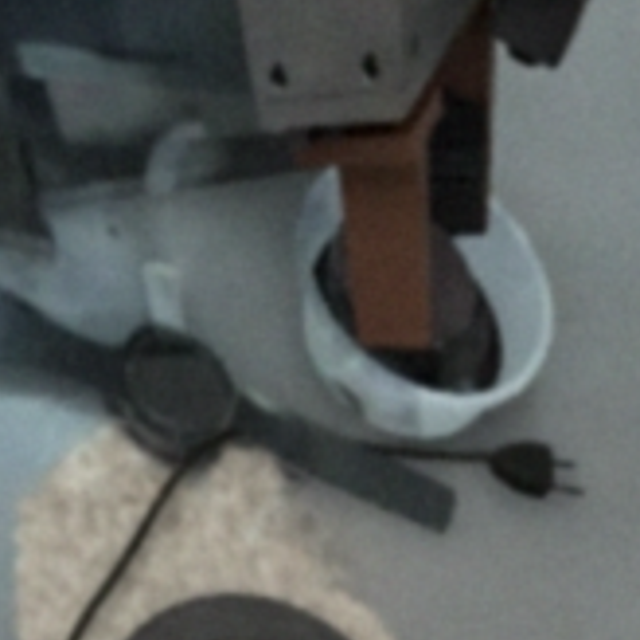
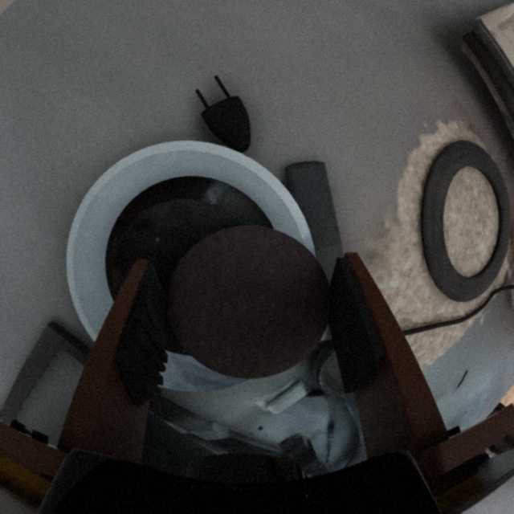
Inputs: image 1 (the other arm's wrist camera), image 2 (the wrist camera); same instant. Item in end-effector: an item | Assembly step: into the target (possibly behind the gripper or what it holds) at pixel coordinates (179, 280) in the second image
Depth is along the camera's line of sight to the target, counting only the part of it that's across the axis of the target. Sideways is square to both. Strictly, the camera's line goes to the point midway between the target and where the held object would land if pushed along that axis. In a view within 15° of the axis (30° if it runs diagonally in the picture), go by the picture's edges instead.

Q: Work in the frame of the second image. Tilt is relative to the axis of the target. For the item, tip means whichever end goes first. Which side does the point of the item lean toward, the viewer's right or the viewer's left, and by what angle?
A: The viewer's right, 3°
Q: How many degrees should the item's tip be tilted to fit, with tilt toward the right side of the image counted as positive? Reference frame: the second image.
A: -3°
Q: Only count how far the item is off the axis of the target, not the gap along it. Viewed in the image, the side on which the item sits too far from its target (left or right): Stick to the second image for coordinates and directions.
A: Right
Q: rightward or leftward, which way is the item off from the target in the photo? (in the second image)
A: rightward
